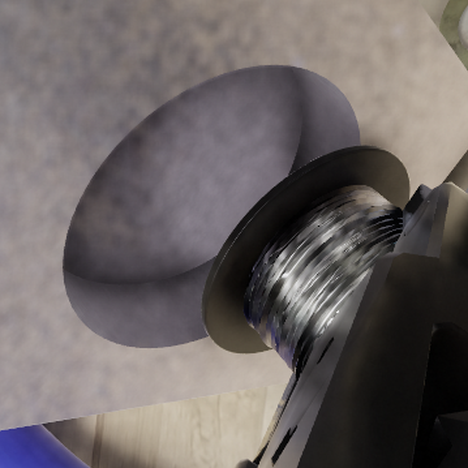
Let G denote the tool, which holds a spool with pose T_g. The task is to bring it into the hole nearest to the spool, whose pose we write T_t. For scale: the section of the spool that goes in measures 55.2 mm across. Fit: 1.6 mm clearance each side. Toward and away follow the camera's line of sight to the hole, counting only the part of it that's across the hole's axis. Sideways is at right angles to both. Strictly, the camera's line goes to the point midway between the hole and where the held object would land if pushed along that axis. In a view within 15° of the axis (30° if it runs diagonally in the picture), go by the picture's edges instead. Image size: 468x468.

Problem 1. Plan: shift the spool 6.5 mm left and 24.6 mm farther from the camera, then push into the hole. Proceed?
No. That move goes the wrong way. Shift the spool 6.5 mm left and 24.6 mm closer to the camera. Then push it straight in.

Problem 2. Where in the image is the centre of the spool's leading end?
(312, 256)

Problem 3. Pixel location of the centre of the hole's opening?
(236, 225)

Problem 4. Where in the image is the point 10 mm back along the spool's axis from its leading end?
(342, 285)

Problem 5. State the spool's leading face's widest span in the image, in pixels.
258

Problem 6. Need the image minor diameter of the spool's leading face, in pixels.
129

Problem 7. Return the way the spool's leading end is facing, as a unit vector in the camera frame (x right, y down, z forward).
[-0.62, -0.61, 0.48]

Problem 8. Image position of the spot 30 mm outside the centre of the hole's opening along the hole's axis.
(347, 344)

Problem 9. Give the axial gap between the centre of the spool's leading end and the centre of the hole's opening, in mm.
1.3

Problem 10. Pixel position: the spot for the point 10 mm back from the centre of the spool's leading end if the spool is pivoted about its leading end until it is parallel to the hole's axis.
(342, 285)

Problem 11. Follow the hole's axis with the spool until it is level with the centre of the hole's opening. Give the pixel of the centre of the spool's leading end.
(309, 252)
